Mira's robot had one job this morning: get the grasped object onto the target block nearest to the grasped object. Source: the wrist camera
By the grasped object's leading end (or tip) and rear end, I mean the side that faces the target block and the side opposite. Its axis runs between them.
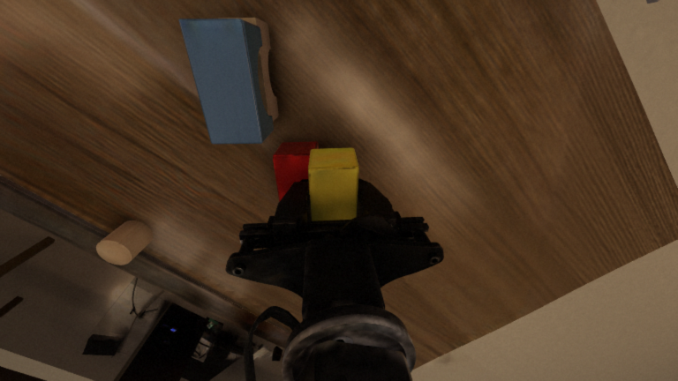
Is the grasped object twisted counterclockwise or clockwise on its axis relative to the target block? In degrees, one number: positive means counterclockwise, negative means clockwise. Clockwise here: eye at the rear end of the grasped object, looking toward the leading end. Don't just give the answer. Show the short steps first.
Across its leading end, its midline runs from [311, 187] to [352, 186]
Matched to the target block, that would run from [311, 187] to [352, 185]
So it's rolled about 1° clockwise
Final answer: -1
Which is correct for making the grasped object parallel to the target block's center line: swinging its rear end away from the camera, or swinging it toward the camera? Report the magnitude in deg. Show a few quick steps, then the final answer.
If it were straight, the grasped object would be seen about 27° from end-on
It's seen about 31° from end-on
Its rear end leans 31 - 27 = 4° away from the camera, so its leading end points toward the camera
Final answer: 4° toward
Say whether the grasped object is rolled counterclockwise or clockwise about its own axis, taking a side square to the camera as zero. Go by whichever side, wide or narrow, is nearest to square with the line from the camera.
clockwise
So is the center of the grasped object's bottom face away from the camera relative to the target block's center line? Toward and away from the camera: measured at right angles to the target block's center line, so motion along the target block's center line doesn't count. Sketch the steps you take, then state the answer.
Leading end at [332, 186], target block at [297, 192]
Gap along the axis ≈ 7.4 mm
Pushed straight on, it lands at [332, 182]
Its miss has a component of 16.2 px toward the camera
Scale that way ≈ 1.17 px/mm
Offset = 16.2 / 1.17 = 13.8 mm
Final answer: no
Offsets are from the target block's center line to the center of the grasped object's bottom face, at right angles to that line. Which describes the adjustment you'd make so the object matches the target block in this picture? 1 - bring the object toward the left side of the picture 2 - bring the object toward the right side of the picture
1
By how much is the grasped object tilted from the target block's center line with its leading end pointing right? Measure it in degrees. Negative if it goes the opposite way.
-4
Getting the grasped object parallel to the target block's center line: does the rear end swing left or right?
left
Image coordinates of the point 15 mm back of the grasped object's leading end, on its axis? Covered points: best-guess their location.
[333, 198]
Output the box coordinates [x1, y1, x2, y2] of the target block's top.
[271, 153, 319, 225]
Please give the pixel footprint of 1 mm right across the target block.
1.3
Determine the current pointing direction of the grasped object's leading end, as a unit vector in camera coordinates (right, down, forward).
[-0.07, -0.53, 0.84]
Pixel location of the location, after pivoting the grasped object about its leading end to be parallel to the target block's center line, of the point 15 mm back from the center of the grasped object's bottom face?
[331, 197]
